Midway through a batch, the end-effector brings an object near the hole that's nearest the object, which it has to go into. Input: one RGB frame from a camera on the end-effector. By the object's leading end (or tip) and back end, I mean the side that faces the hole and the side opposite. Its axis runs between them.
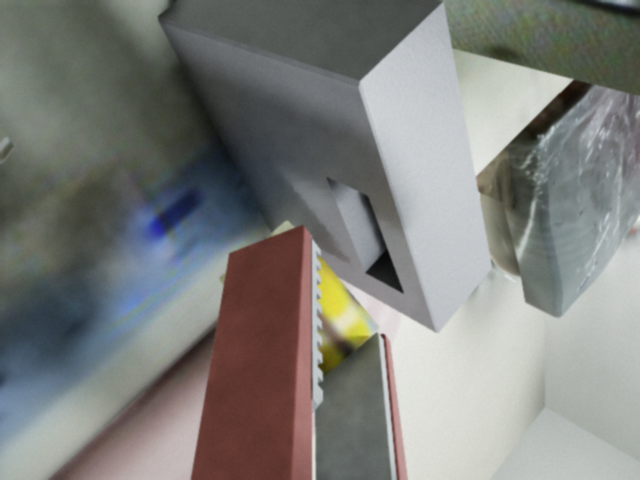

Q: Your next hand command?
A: Swing the object's back end 6° to the right and 16° toward the viewer, pivoting on its leading end. Turn it 24° clockwise, as seen from its back end. Then guide it straight in.
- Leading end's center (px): (335, 275)
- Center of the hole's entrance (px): (367, 238)
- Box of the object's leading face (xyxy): [287, 219, 381, 328]
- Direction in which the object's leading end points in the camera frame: [0.75, -0.66, 0.06]
